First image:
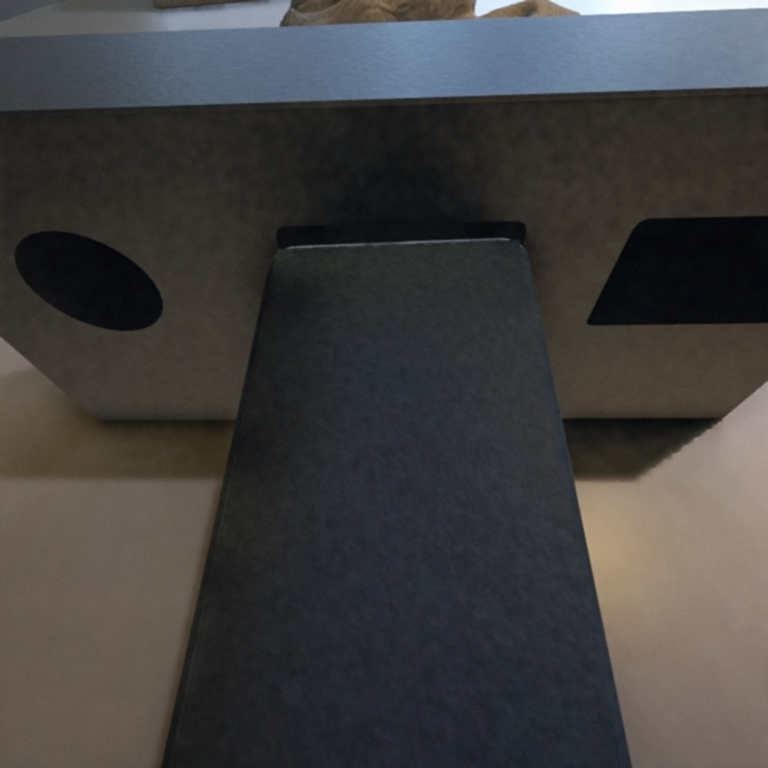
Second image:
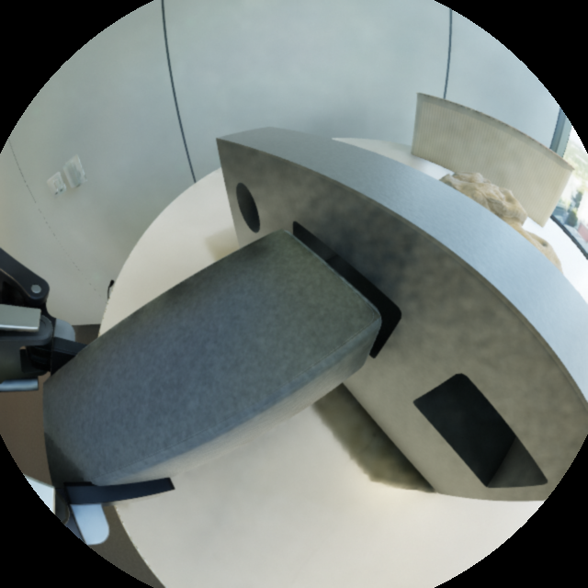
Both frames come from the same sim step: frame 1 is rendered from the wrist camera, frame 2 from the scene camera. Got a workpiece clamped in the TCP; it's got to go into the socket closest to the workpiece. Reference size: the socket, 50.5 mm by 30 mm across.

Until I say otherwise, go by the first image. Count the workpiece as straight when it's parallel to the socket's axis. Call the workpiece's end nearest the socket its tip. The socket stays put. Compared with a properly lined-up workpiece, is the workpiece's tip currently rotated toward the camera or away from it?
The tip is rotated 5° toward the camera.
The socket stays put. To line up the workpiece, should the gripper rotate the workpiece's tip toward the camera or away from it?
Rotate the tip 5° away from the camera.
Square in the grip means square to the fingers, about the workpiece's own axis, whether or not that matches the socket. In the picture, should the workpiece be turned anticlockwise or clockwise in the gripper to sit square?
clockwise
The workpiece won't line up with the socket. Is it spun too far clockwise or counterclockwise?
It's spun 2° too far counterclockwise.
